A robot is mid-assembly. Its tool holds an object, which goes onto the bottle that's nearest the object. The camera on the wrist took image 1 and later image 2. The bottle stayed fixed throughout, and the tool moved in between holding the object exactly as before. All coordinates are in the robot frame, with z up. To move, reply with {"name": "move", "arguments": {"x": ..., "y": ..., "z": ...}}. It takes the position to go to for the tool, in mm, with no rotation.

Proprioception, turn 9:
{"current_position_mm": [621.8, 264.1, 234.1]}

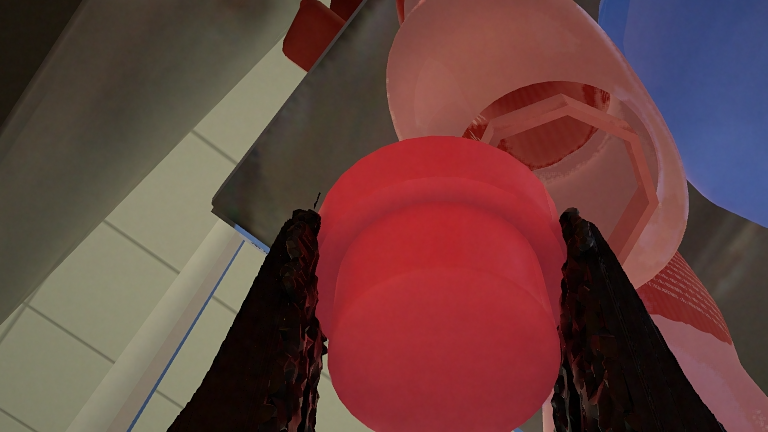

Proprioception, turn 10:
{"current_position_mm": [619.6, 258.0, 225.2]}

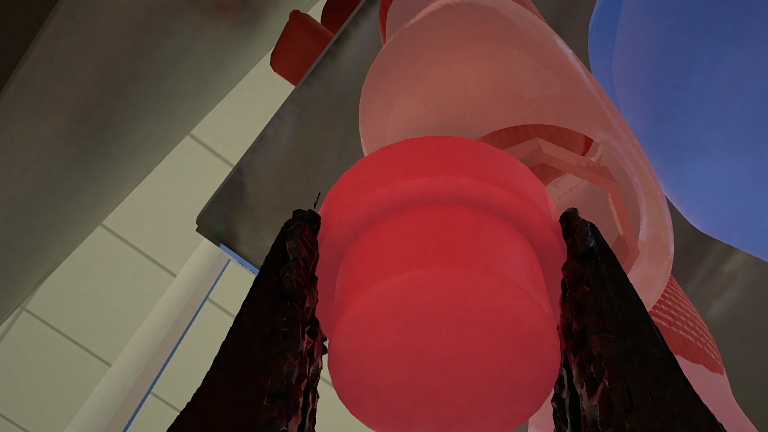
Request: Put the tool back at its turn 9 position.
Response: {"name": "move", "arguments": {"x": 621.8, "y": 264.1, "z": 234.1}}
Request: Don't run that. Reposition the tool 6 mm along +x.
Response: {"name": "move", "arguments": {"x": 625.6, "y": 258.0, "z": 225.2}}
